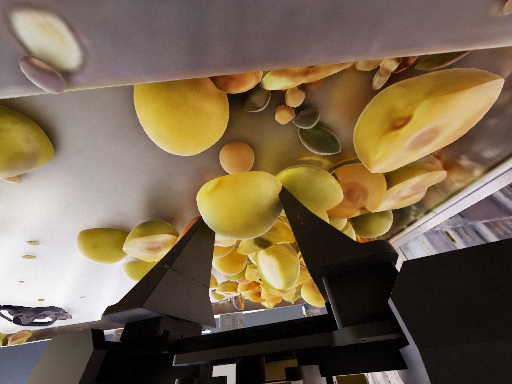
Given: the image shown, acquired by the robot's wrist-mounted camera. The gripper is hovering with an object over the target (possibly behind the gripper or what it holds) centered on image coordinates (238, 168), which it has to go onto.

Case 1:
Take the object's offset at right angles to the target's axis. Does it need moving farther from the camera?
No.
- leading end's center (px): [241, 197]
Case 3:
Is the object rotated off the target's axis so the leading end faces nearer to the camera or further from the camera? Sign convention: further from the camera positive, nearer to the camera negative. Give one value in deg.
0
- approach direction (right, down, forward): [-0.13, -0.79, 0.60]
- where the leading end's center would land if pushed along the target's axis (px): [238, 171]
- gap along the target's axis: 27 mm
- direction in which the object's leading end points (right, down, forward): [-0.14, -0.79, 0.60]
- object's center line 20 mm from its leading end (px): [243, 221]
